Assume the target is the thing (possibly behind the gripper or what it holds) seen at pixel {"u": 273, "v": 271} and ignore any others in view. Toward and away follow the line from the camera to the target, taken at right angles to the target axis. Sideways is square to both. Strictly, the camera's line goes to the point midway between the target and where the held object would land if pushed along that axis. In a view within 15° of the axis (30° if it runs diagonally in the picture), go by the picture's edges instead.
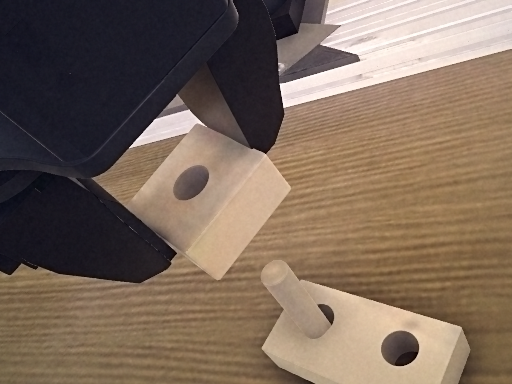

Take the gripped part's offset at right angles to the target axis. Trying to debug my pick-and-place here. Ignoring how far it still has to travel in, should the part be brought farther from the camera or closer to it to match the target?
Closer
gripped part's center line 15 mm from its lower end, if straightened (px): [192, 175]

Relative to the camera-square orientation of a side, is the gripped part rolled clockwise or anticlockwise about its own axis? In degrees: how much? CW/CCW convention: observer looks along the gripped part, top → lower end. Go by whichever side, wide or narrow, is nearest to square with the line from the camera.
anticlockwise, 10 deg
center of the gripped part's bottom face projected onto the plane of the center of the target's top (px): [266, 269]

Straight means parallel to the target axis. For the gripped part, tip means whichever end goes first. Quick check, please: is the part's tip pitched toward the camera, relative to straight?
No

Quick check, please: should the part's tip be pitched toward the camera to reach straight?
Yes

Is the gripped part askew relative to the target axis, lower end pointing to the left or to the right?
right

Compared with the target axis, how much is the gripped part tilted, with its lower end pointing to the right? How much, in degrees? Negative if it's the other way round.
5
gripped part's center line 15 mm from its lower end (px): [191, 181]
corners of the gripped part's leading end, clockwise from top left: [224, 154], [293, 187], [219, 284], [157, 236]
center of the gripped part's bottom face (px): [222, 213]
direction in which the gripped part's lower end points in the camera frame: [0.46, 0.54, 0.70]
